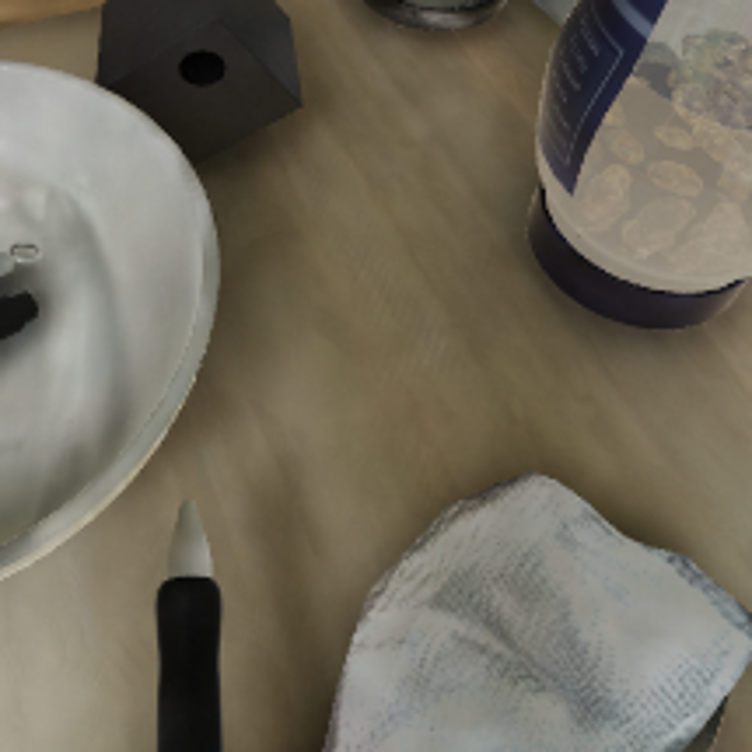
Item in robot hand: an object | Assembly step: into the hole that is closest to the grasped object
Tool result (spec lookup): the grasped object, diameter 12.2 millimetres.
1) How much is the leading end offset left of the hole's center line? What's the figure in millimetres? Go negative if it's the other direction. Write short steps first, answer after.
Leading end at (188, 502), hole at (202, 68)
Gap along the axis ≈ 125.4 mm
Pushed straight in, it lands at (183, 75)
Its miss has a component of 19.6 px left
Scale that way ≈ 3.44 px/mm
Offset = 19.6 / 3.44 = 5.7 mm
So: 5.7
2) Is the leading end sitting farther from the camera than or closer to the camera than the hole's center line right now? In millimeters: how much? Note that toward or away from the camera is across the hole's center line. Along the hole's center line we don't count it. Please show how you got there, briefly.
Leading end at (188, 502), hole at (202, 68)
Gap along the axis ≈ 125.4 mm
Pushed straight in, it lands at (183, 75)
Its miss has a component of 6.7 px farther from the camera
Scale that way ≈ 2.61 px/mm
Offset = 6.7 / 2.61 = 2.6 mm
So: Farther, 2.6 mm
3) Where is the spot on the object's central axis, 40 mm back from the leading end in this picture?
(189, 745)
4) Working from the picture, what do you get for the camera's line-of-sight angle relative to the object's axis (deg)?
69 deg
